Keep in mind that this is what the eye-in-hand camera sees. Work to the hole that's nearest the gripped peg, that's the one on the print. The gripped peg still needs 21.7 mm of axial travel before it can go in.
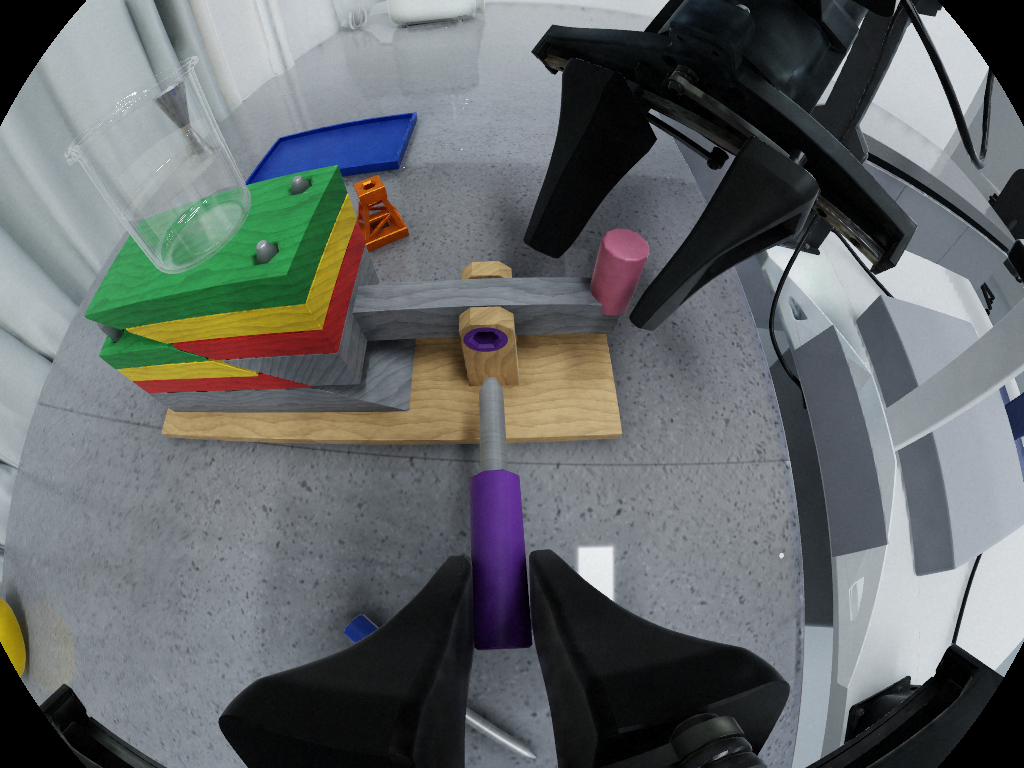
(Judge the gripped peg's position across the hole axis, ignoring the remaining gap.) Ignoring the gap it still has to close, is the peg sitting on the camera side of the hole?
Yes

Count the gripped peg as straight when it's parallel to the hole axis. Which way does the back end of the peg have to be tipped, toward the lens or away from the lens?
Away from the lens

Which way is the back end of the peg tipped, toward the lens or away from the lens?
Toward the lens

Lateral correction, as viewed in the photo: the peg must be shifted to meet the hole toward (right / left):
Left

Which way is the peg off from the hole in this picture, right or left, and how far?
Right, 1.8 mm

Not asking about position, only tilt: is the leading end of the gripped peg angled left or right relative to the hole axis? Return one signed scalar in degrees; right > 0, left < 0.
-1

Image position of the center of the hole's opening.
[485, 339]

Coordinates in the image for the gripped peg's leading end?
[490, 380]

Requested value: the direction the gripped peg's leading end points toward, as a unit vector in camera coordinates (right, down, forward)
[-0.06, -0.79, 0.61]

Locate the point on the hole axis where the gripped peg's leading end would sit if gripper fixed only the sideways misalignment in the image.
[485, 390]

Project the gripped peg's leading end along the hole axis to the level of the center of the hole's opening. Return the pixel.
[490, 327]

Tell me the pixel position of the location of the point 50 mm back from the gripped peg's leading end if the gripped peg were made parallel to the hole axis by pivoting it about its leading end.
[493, 531]
